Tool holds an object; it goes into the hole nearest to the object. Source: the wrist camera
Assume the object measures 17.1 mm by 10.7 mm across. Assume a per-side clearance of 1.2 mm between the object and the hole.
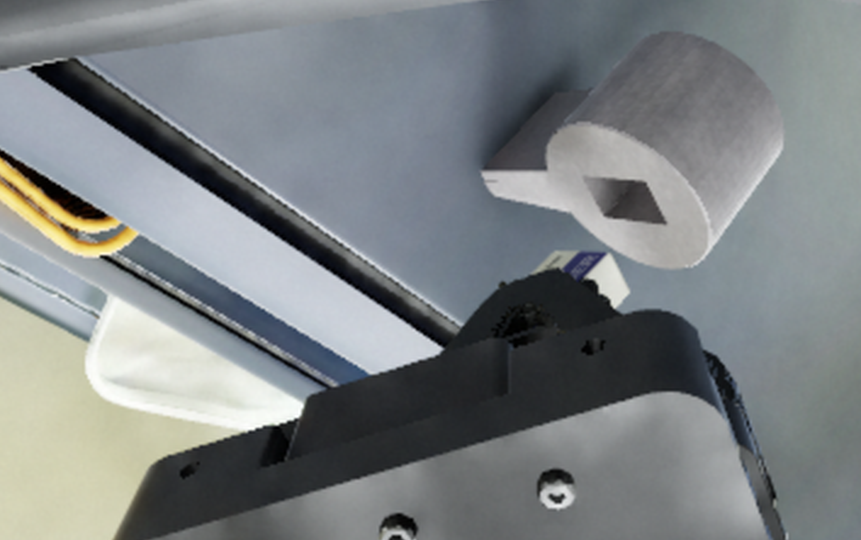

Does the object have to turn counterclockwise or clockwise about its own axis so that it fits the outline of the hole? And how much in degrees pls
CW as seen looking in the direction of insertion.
6 deg clockwise
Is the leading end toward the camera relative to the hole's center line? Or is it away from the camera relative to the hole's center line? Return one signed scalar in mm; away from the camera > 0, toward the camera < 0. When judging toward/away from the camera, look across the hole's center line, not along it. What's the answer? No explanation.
-1.6
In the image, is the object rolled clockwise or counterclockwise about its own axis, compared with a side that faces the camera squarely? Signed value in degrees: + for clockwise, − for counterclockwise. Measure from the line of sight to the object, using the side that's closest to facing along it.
31
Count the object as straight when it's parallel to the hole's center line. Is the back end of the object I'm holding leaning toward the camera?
Yes.
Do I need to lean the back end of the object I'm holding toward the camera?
No.
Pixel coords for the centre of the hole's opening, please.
(623, 200)
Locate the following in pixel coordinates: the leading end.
(592, 270)
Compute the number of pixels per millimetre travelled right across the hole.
4.4
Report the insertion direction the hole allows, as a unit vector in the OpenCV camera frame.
[0.60, -0.65, 0.47]
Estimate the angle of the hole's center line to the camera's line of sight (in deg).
58
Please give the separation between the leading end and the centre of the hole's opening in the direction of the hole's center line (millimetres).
19.8
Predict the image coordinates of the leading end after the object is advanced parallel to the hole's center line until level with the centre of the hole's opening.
(641, 209)
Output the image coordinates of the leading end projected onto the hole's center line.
(574, 260)
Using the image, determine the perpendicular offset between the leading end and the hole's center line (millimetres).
4.5
